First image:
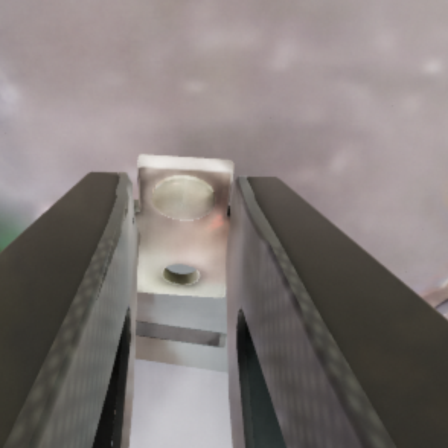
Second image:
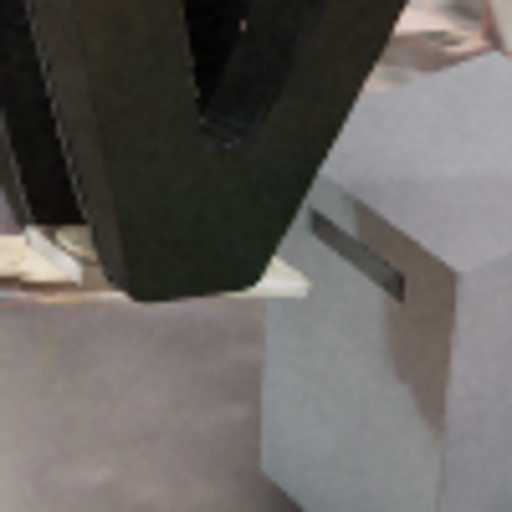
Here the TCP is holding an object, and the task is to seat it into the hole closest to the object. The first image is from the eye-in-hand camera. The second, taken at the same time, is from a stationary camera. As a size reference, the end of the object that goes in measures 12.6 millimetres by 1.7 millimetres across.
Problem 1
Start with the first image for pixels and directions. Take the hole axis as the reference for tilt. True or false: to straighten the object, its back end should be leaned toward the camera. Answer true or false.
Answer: false
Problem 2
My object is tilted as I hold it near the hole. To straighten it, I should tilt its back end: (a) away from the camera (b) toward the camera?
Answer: a
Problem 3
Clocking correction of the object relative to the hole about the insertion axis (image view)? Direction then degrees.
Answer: CW 7 deg
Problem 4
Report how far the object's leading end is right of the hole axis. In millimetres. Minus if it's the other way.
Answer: 0.5
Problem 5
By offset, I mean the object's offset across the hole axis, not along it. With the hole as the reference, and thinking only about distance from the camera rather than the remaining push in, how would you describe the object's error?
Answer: Closer to the camera than the target
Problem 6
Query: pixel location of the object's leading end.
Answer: [180, 290]
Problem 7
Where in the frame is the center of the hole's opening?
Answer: [175, 333]
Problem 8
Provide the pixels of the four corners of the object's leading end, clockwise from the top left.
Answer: [137, 282], [224, 288], [224, 298], [135, 292]
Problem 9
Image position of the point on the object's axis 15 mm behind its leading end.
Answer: [182, 225]
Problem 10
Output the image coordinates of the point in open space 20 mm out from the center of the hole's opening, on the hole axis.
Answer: [178, 219]
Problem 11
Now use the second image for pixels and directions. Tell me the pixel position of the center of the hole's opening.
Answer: [353, 252]
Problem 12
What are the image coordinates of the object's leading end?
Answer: [271, 264]
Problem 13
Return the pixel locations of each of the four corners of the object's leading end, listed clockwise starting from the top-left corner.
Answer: [236, 231], [312, 281], [307, 297], [232, 247]
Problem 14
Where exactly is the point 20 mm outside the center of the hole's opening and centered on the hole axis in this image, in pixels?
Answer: [187, 320]
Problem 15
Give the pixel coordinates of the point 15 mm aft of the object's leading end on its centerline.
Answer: [146, 258]
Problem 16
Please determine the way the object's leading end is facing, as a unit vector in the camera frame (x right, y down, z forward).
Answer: [0.81, 0.05, 0.58]
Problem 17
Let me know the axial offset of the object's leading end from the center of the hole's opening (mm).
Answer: 9.6
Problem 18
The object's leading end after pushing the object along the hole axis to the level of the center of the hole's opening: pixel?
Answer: [349, 232]
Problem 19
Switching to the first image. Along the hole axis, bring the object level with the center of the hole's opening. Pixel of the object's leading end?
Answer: [178, 342]
